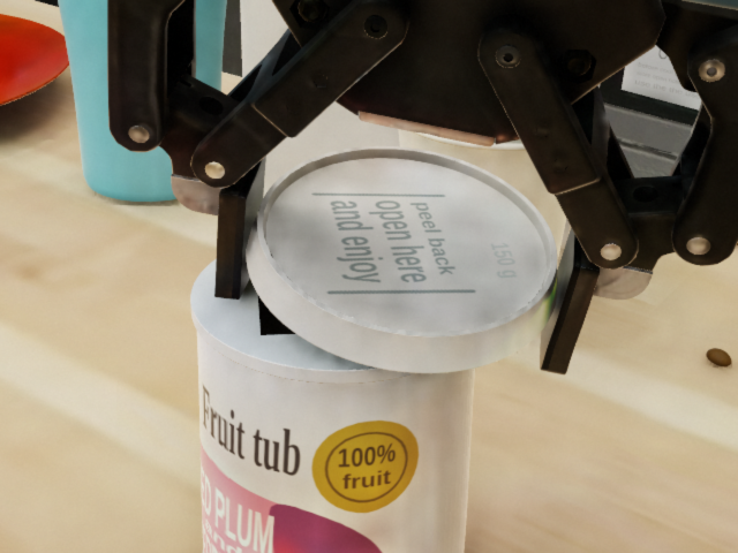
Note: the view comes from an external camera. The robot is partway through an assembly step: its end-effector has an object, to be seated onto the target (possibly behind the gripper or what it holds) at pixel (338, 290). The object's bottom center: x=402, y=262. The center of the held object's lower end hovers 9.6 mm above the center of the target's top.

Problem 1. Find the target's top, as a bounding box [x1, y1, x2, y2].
[192, 229, 485, 366]

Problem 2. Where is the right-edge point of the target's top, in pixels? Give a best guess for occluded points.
x=486, y=295

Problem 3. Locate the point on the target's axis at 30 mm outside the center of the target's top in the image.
x=340, y=183

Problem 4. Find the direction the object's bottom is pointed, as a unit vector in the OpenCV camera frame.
[-0.12, 0.76, 0.64]

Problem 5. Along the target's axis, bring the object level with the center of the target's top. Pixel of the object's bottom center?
x=401, y=295

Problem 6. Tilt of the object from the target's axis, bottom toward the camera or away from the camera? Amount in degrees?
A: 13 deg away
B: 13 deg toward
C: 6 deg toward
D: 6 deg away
A

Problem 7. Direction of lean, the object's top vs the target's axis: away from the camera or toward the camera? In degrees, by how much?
toward, 13 deg

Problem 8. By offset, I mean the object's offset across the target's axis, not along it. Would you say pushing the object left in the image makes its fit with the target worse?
No

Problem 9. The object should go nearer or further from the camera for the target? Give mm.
Further, 1.8 mm.

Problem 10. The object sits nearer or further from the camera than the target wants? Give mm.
Nearer, 1.8 mm.

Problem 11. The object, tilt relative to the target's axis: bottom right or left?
left

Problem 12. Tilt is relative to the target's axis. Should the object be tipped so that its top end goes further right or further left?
left
